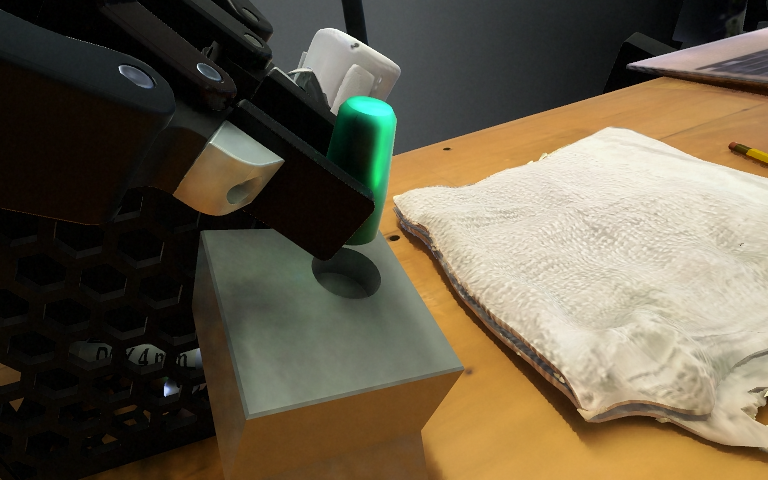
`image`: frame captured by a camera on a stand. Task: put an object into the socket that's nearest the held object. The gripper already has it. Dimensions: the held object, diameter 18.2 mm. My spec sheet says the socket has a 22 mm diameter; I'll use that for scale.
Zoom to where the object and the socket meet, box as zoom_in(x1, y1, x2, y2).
zoom_in(200, 70, 480, 350)
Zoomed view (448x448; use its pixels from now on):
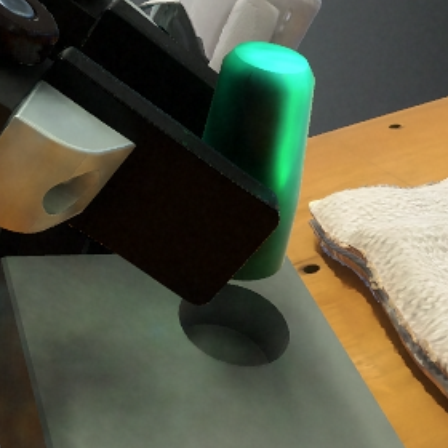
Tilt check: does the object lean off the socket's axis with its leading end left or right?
Right
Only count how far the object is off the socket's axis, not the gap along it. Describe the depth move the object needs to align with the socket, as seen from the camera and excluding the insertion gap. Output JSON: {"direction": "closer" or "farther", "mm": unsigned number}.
{"direction": "farther", "mm": 1.7}
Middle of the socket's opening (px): x=235, y=322
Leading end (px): x=234, y=248
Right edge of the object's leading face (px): x=284, y=261
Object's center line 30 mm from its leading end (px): x=269, y=86
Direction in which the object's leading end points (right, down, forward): [-0.22, 0.78, 0.58]
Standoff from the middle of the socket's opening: 0.0173 m
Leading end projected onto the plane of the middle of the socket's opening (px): x=209, y=319
